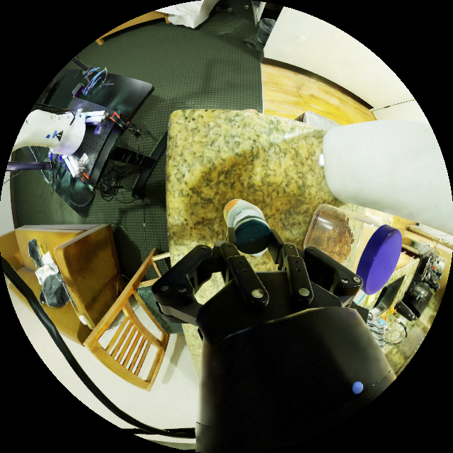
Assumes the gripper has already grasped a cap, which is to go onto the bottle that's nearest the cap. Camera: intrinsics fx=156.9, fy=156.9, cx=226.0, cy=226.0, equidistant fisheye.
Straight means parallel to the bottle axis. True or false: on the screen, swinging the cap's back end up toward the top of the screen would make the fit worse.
False
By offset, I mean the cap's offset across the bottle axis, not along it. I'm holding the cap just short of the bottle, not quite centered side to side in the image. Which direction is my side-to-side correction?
Rightward.
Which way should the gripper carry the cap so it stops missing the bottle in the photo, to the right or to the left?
It should carry it to the right.
